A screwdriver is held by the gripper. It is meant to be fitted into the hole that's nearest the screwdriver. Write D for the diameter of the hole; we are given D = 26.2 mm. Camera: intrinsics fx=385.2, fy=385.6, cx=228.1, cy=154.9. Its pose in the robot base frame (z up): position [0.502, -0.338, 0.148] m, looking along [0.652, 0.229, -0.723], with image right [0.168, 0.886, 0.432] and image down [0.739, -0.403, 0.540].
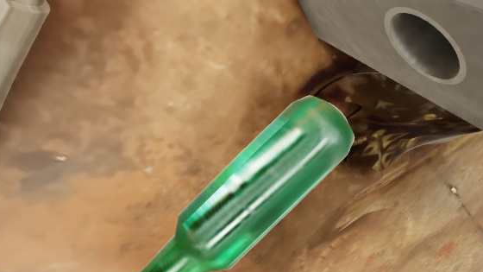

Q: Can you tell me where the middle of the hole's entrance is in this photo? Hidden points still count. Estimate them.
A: (422, 47)
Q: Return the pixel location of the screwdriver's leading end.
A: (336, 112)
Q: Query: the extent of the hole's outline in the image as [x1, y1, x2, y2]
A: [389, 12, 459, 79]
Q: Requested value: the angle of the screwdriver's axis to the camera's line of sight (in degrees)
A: 73
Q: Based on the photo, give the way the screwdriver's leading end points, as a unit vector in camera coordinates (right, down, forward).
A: [0.72, -0.70, 0.03]
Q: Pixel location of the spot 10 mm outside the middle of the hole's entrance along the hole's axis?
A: (397, 69)
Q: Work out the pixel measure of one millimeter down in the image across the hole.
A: 3.3
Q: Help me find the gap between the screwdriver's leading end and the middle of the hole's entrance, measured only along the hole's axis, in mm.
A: 32
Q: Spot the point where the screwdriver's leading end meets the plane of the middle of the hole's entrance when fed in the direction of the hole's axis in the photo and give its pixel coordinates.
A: (415, 40)
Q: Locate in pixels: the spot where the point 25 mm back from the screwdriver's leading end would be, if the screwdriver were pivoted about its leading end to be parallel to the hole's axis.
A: (277, 166)
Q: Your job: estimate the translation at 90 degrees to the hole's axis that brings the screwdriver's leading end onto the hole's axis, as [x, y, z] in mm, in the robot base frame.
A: [1.6, 0.7, 2.2]
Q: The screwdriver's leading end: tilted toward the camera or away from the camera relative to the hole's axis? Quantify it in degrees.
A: 5° away
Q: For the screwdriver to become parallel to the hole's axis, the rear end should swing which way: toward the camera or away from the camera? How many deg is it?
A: 5° away
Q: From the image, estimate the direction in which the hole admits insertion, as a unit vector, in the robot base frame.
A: [-0.42, 0.91, 0.00]
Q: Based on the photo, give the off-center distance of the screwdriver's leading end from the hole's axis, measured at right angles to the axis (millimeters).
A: 3
